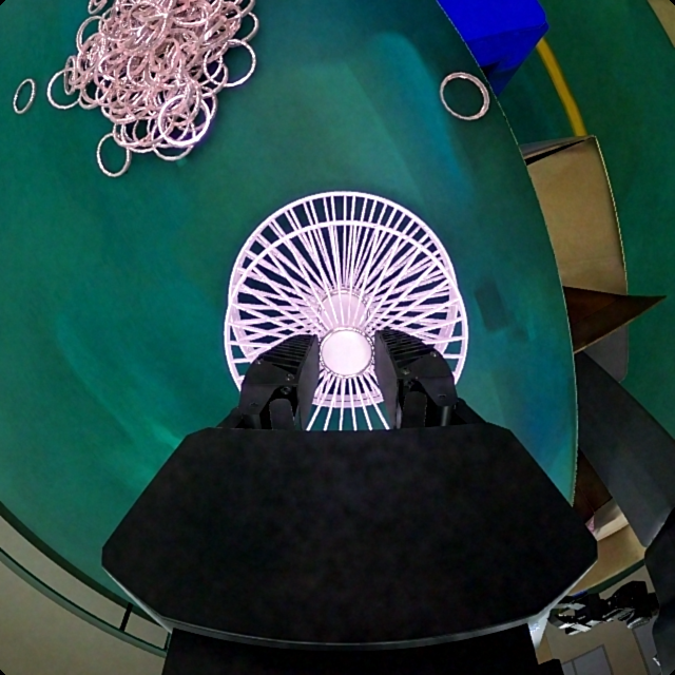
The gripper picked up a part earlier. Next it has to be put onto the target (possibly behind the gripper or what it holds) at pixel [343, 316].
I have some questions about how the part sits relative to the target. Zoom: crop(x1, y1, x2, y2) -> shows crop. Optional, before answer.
crop(190, 150, 480, 440)
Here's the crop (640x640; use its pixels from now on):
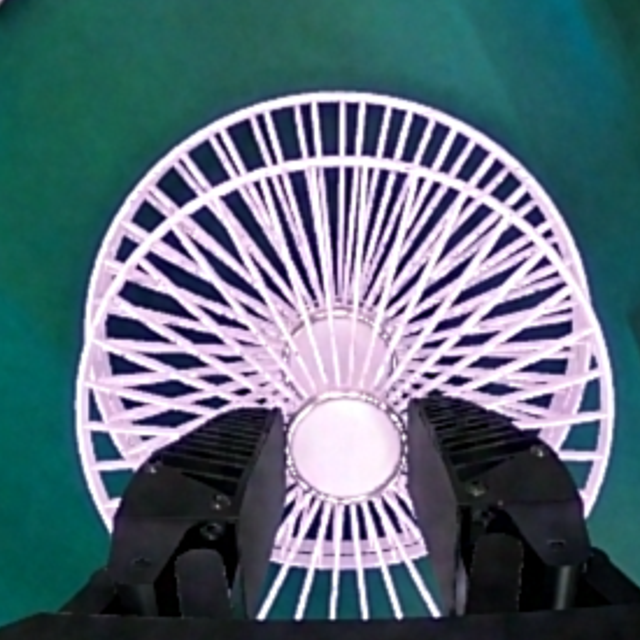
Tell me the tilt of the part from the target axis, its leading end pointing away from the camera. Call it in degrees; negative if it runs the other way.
5
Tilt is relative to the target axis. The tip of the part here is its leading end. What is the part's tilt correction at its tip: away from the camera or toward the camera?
The tip needs 5° toward the camera.
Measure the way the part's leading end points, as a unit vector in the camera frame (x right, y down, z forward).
[0.02, -0.35, 0.94]
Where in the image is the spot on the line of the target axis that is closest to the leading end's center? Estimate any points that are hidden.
(339, 378)
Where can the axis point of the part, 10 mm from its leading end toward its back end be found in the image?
(345, 446)
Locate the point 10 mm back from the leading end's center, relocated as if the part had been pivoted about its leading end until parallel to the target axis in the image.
(345, 449)
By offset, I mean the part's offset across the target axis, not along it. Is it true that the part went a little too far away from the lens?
Yes
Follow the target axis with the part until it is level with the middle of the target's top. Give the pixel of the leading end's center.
(345, 418)
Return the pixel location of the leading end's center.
(345, 431)
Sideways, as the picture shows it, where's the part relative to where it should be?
Too far right
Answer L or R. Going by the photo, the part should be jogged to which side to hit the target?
L
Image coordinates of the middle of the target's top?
(339, 366)
